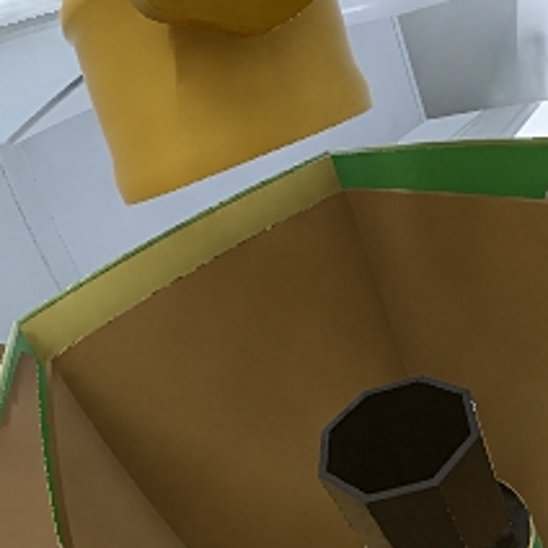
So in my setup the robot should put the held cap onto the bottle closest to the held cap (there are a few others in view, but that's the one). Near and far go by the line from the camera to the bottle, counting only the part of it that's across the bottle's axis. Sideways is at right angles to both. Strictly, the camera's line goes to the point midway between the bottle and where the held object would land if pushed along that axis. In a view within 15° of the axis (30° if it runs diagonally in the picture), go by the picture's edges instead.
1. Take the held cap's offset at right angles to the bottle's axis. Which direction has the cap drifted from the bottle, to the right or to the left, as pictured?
It has drifted to the left.
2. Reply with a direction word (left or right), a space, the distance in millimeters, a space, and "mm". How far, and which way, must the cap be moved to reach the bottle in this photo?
right 3.6 mm
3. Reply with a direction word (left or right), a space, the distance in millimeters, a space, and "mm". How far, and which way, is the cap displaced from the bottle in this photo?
left 3.6 mm
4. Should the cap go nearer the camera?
Yes
